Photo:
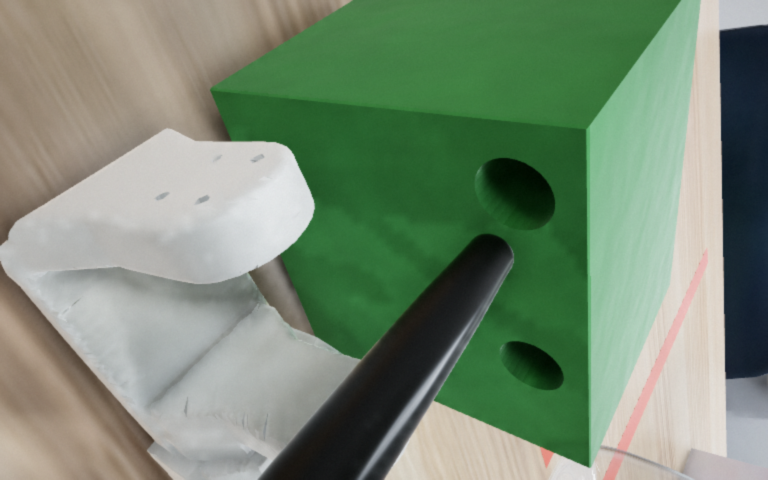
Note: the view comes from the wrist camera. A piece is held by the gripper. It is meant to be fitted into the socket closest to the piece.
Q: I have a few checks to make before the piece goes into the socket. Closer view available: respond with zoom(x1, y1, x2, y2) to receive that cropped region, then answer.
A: zoom(300, 40, 660, 400)
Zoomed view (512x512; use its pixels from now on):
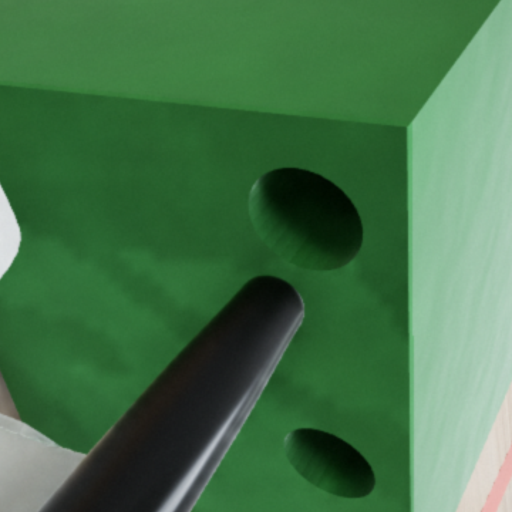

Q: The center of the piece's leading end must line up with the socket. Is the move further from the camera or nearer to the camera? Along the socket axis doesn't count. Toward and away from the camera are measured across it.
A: Nearer

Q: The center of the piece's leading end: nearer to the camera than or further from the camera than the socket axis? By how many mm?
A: 3.9 mm further

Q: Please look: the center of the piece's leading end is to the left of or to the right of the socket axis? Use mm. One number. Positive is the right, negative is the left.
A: 2.7

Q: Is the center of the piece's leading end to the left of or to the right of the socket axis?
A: Right
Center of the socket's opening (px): (303, 221)
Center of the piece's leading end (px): (280, 292)
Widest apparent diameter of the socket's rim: 124 px
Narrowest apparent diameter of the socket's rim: 90 px
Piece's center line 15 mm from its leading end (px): (210, 387)
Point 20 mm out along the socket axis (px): (212, 338)
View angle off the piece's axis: 49°
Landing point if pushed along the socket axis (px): (307, 255)
